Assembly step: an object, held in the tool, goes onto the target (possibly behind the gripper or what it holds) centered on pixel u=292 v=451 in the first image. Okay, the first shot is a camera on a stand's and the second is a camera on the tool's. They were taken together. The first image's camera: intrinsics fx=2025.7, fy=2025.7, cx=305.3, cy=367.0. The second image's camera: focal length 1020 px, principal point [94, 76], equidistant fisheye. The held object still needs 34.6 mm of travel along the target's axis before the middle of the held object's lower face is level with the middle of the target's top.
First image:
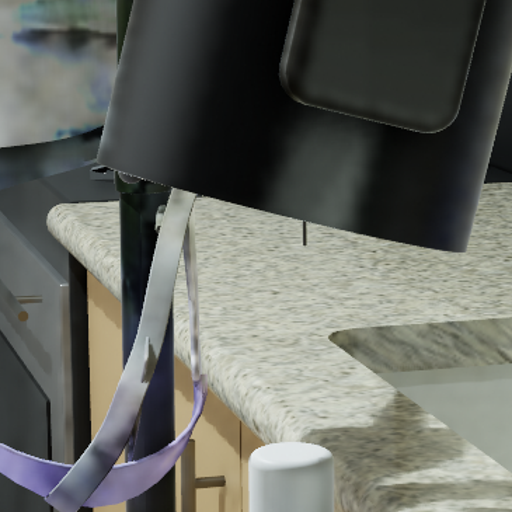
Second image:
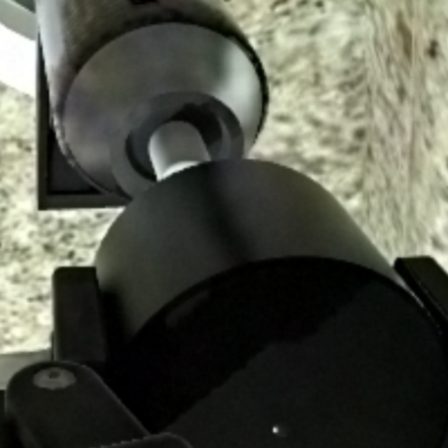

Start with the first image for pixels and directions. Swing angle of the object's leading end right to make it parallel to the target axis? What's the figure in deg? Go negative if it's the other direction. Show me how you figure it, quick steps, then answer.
Leading end at [281, 207]
10 mm back along its center line: [299, 135]
If it were straight, that would be at [281, 133]
The difference has a component of 18.0 px right
At about 7.44 px/mm, that's 18.0 / 7.44 = 2.4 mm
Its tail end leans asin(2.4 / 10) = 14° that way, so its leading end points left
Answer: 14
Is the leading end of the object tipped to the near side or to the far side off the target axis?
near side
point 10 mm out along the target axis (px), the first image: [292, 382]
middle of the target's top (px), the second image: [190, 185]
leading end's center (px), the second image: [230, 294]
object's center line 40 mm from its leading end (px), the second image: [274, 402]
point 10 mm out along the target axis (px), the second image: [200, 212]
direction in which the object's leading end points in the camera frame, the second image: [-0.04, -0.20, 0.98]
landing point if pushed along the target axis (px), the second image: [192, 191]
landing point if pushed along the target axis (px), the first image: [281, 453]
